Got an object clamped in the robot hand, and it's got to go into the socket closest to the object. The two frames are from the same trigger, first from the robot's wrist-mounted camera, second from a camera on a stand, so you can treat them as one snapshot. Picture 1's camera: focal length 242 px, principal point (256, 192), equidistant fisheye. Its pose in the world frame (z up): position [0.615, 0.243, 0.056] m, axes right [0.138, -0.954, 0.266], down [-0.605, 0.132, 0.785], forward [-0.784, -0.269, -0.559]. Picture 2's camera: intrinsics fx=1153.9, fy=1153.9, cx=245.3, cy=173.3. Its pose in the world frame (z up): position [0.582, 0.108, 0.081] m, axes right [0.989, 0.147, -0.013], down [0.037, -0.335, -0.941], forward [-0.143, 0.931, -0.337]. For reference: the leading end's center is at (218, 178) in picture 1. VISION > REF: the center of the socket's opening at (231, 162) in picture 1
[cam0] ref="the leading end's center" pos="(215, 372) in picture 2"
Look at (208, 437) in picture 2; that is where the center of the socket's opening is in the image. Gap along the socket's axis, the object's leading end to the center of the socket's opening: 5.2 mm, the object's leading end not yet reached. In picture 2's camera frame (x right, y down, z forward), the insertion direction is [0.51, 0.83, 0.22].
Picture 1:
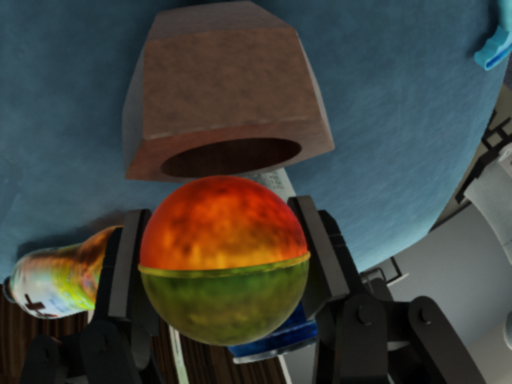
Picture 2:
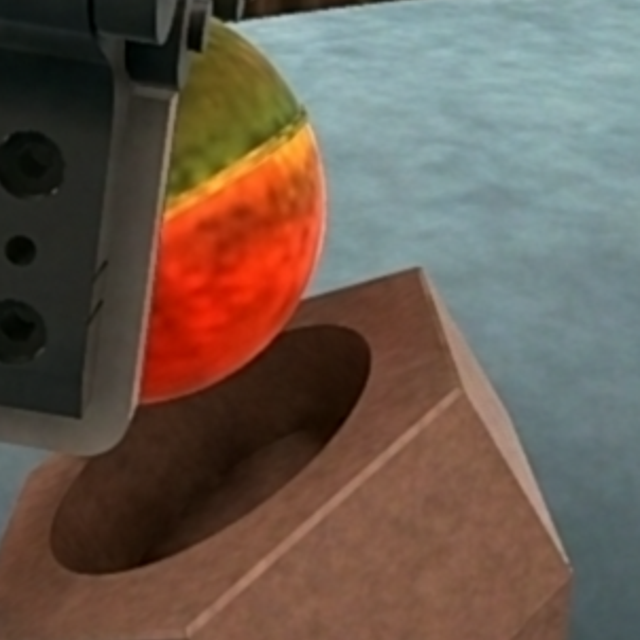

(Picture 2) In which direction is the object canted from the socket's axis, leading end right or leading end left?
Left
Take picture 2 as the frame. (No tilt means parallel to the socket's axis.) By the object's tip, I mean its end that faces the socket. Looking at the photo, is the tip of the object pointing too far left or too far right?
It's pointing too far left.
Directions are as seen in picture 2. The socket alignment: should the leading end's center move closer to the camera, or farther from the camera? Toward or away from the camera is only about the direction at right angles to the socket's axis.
Closer
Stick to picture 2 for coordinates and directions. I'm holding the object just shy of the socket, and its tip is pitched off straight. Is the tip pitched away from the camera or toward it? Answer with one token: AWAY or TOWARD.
TOWARD
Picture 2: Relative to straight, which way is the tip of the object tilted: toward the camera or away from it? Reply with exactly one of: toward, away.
toward
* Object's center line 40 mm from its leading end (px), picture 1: (229, 310)
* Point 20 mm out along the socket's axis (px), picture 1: (241, 223)
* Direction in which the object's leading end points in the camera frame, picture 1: [-0.09, -0.98, 0.17]
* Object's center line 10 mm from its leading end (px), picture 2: (179, 303)
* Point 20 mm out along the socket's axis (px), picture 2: (121, 306)
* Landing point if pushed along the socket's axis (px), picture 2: (236, 404)
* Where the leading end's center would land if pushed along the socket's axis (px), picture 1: (215, 161)
